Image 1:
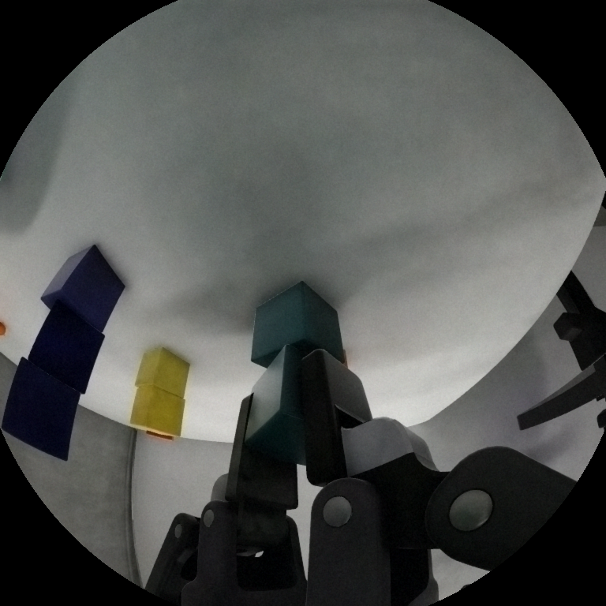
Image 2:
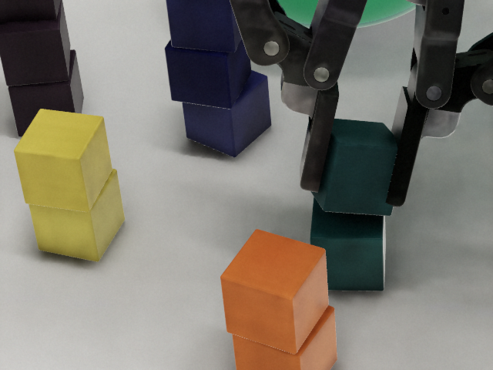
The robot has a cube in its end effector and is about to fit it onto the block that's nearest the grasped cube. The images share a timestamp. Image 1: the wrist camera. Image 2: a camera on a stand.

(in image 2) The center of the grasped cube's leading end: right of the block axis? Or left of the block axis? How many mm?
0.0 mm
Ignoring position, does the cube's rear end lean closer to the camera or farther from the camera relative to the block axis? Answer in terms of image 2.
farther
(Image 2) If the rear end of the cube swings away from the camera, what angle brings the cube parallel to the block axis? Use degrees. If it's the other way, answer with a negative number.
-19
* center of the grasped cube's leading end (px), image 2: (346, 199)
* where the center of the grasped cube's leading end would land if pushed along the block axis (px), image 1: (298, 363)
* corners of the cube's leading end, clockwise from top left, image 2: (303, 182), (369, 187), (391, 217), (323, 212)
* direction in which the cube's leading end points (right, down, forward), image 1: [-0.01, -0.45, 0.89]
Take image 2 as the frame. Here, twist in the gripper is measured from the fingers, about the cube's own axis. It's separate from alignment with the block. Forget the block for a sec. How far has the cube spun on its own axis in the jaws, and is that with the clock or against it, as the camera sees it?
15 degrees against the clock
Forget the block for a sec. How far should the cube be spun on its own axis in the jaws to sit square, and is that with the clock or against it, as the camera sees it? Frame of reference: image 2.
15 degrees with the clock
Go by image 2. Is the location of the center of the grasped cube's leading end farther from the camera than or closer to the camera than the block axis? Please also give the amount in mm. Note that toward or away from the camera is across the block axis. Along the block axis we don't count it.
0.0 mm
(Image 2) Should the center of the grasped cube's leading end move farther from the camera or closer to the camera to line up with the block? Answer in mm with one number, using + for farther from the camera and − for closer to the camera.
0.0
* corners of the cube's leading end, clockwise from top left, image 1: (286, 342), (350, 373), (309, 410), (251, 387)
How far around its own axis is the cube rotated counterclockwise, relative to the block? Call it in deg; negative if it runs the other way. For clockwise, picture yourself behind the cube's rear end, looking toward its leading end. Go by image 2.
18
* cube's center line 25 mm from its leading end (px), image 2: (361, 133)
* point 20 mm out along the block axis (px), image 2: (345, 171)
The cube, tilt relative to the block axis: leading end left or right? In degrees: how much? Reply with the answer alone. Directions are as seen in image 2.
left, 14 degrees
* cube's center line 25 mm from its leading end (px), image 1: (299, 444)
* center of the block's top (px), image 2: (347, 214)
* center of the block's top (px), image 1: (298, 363)
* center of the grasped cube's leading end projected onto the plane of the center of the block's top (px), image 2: (347, 214)
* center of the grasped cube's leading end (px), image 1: (299, 381)
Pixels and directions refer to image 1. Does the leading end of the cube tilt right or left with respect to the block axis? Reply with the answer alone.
right
